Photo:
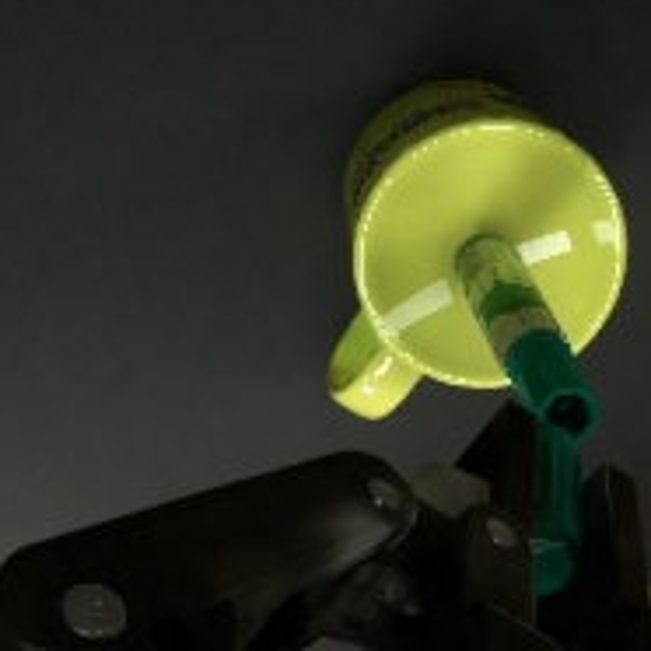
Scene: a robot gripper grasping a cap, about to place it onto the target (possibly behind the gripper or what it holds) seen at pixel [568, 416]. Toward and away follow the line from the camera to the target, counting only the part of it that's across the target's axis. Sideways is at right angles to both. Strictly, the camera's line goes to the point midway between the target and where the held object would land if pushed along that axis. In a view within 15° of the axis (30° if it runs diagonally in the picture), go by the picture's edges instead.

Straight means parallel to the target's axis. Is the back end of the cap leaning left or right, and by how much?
Left, 12.0°
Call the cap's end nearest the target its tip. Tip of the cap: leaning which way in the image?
Right
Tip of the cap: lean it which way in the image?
Left
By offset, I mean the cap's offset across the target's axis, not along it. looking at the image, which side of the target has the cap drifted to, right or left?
left
